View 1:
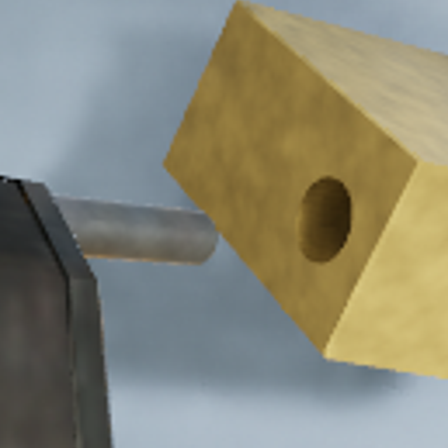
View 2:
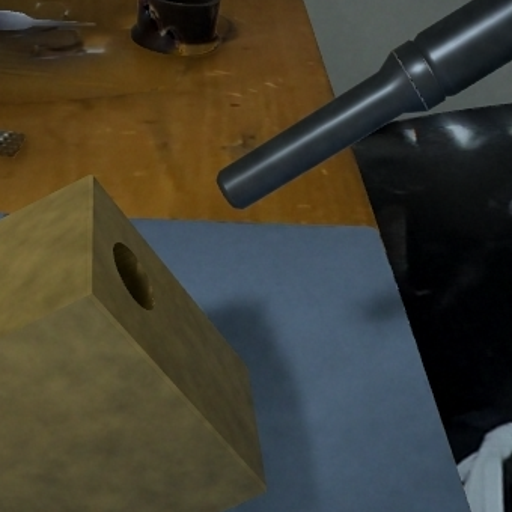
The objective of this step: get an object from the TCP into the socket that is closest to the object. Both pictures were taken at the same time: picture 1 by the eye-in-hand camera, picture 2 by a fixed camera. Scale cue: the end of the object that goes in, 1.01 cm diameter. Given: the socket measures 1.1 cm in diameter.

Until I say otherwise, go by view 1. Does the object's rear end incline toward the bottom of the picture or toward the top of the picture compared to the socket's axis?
down
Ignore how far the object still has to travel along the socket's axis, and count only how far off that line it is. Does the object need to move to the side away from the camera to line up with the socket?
Yes
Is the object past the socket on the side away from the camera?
No
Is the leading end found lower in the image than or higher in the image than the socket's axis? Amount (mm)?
lower, 5 mm
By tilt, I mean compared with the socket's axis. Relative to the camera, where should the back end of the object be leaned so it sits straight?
Away from the camera
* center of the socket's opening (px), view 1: (323, 219)
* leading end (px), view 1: (204, 238)
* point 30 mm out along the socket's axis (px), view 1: (117, 176)
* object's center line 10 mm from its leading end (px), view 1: (134, 231)
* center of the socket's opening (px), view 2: (134, 276)
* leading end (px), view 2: (226, 193)
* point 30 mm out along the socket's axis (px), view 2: (318, 186)
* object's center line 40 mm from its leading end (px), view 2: (463, 47)
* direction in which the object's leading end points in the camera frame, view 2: [-0.86, 0.51, 0.08]
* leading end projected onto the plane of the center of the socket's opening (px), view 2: (122, 244)
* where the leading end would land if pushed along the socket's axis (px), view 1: (321, 261)
